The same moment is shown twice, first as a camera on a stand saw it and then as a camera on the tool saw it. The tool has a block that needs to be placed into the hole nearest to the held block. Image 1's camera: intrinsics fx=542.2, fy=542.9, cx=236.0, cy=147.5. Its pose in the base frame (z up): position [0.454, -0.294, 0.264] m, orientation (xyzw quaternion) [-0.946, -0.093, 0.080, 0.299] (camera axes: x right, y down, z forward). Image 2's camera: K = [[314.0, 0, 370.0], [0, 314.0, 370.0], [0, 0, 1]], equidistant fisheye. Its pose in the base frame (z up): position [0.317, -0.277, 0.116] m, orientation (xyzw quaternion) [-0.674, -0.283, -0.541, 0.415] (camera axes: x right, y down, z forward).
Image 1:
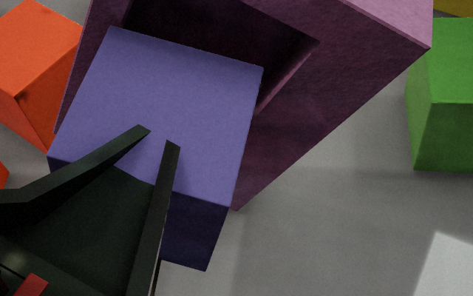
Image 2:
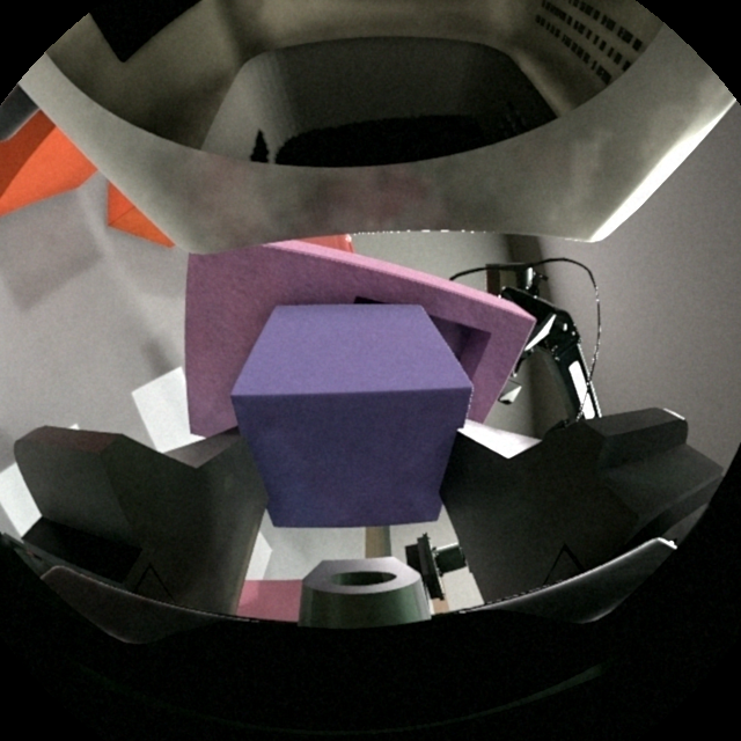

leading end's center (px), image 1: [180, 94]
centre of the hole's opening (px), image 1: [203, 55]
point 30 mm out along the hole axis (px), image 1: [181, 117]
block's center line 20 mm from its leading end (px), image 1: [166, 132]
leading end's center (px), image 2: [350, 369]
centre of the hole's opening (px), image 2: [407, 379]
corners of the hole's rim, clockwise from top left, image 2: [355, 295], [494, 333], [442, 440], [323, 421]
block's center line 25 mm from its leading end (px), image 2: [352, 403]
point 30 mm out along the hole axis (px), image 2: [420, 420]
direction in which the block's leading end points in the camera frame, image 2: [-0.07, -0.50, 0.86]
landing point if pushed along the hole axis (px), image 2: [350, 368]
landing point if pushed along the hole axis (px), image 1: [181, 92]
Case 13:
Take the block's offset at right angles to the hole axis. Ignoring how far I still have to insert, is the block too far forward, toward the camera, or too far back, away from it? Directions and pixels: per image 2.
It's too far forward.
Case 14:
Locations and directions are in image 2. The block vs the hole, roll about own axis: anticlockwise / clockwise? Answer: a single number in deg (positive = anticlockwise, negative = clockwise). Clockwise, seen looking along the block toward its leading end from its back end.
14
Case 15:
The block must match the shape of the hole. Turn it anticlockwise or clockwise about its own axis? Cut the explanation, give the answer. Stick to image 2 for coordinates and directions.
clockwise
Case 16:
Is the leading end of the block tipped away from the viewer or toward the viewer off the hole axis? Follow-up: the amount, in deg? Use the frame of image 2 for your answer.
0 degrees
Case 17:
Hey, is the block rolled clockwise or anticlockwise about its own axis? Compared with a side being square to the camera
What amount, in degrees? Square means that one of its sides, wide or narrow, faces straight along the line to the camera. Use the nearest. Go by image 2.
clockwise, 1 degree
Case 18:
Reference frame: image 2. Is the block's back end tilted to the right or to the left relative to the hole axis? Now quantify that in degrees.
0 degrees
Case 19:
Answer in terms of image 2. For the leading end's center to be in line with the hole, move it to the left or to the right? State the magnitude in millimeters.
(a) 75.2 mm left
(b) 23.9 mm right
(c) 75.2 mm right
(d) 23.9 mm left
b
